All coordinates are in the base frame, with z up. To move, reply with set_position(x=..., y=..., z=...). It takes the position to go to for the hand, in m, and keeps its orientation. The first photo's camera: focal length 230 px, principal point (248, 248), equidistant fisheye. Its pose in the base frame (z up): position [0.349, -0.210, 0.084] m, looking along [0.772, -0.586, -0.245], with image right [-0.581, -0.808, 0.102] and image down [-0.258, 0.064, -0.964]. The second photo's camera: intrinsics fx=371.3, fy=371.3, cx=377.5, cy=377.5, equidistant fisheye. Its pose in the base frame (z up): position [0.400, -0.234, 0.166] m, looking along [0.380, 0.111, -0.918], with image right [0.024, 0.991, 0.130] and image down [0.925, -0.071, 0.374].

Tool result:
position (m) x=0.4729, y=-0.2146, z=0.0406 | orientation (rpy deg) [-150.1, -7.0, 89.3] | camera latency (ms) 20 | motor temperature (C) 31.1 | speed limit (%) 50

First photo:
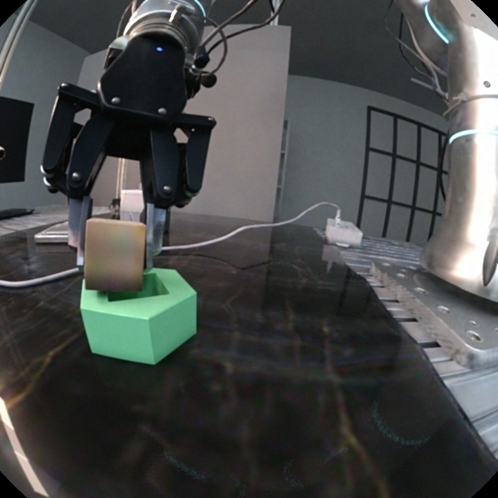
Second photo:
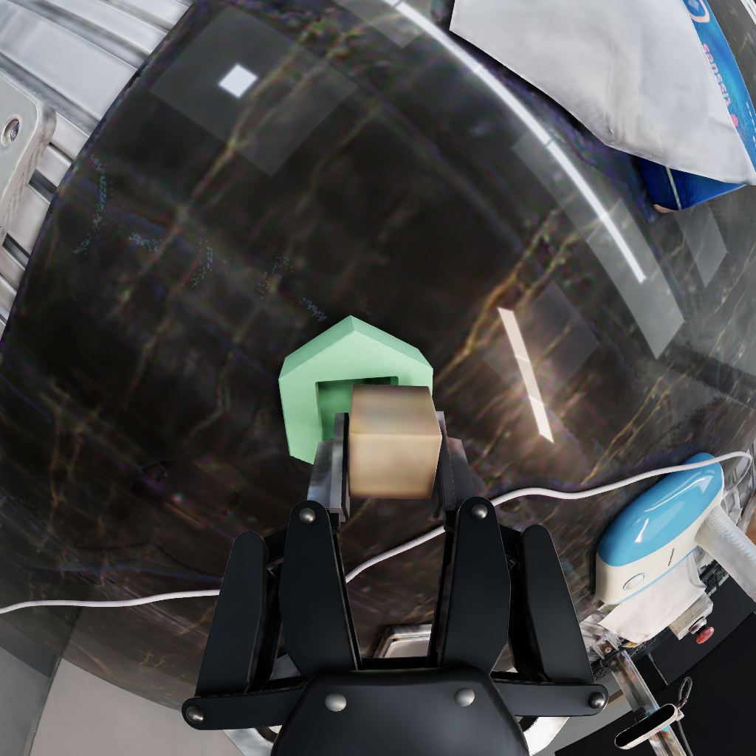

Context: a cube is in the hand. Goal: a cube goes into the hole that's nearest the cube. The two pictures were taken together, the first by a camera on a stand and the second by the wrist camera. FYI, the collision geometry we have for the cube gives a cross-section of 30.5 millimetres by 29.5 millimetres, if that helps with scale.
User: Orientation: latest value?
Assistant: [-150.1, -7.0, 89.3]
